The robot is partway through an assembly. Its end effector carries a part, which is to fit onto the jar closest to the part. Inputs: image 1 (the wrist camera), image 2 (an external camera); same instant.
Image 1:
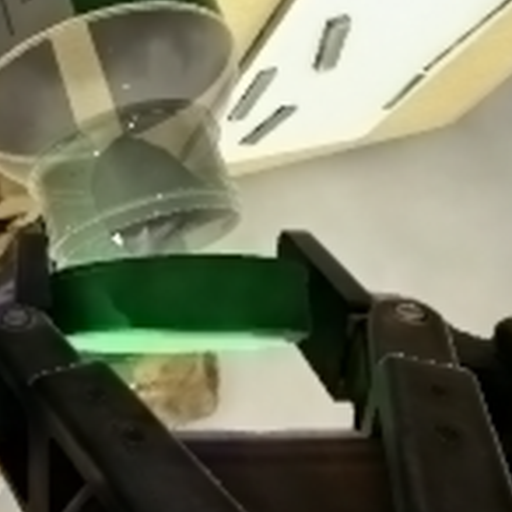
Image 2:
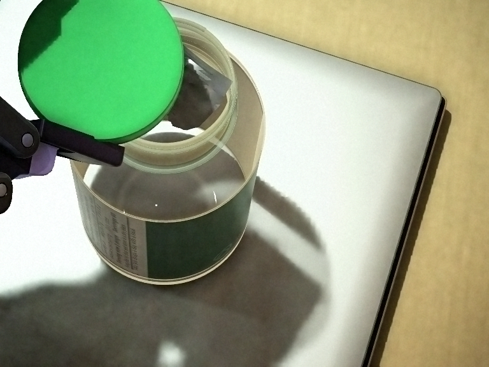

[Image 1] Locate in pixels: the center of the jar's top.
[150, 246]
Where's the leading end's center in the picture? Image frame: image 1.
[168, 280]
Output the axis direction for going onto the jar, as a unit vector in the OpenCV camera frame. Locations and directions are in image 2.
[-0.06, 0.30, 0.95]
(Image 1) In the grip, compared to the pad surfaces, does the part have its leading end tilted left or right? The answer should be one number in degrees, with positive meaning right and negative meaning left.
0
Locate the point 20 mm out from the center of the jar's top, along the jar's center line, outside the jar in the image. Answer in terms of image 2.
[165, 59]
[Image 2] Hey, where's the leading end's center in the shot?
[101, 64]
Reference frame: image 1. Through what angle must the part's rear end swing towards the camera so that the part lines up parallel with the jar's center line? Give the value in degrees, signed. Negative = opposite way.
2
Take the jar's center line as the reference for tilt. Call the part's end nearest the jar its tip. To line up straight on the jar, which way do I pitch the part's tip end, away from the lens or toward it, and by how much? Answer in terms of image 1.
Away from the lens, 2°
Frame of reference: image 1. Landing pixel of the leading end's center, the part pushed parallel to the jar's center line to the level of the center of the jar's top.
[149, 221]
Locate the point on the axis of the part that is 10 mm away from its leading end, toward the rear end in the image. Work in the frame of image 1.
[172, 325]
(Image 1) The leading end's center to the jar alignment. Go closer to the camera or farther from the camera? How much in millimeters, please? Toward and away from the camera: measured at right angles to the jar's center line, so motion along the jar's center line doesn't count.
22.8 mm farther
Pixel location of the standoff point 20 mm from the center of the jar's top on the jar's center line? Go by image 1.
[174, 319]
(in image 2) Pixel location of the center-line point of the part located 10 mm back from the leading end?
[101, 59]
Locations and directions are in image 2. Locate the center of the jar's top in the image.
[165, 80]
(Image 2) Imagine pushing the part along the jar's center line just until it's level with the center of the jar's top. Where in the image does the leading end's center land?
[103, 79]
